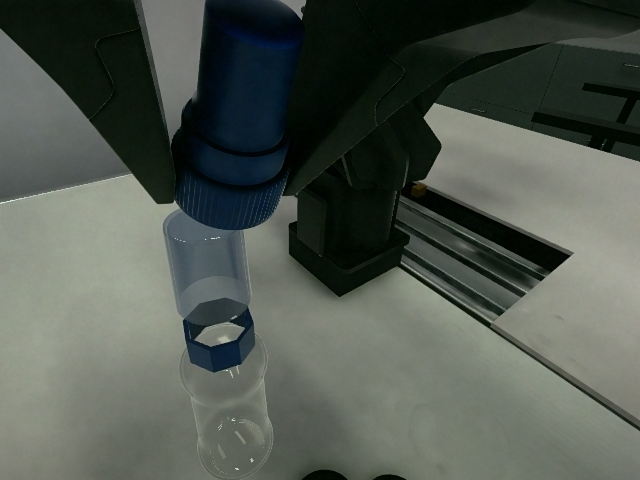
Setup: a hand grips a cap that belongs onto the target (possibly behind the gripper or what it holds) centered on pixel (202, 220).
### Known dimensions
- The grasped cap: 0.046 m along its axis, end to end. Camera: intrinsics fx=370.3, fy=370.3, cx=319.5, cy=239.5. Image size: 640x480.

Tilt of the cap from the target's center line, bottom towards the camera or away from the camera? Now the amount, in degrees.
away, 21 degrees

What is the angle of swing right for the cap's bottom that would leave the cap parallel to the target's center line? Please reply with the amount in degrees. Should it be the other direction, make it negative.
10

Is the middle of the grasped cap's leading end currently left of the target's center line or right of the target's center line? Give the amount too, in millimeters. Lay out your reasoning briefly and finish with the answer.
Bottom at (227, 188), target at (202, 220)
Gap along the axis ≈ 7.4 mm
Pushed straight on, it lands at (229, 212)
Its miss has a component of 27.9 px right
Scale that way ≈ 3.82 px/mm
Offset = 27.9 / 3.82 = 7.3 mm
So: right, 7.3 mm

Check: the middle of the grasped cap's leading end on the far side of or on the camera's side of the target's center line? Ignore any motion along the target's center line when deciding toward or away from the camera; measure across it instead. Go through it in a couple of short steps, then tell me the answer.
Bottom at (227, 188), target at (202, 220)
Gap along the axis ≈ 7.4 mm
Pushed straight on, it lands at (229, 212)
Its miss has a component of 4.3 px away from the camera
Scale that way ≈ 1.88 px/mm
Offset = 4.3 / 1.88 = 2.3 mm
So: far side

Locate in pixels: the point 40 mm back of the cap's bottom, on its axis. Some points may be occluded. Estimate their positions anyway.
(252, 39)

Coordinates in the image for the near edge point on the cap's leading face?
(230, 231)

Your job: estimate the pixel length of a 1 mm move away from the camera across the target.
1.9

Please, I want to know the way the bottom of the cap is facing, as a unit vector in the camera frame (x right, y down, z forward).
[-0.31, 0.58, 0.76]

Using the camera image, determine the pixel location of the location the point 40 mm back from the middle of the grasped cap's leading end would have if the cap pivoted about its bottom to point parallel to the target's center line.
(209, 11)
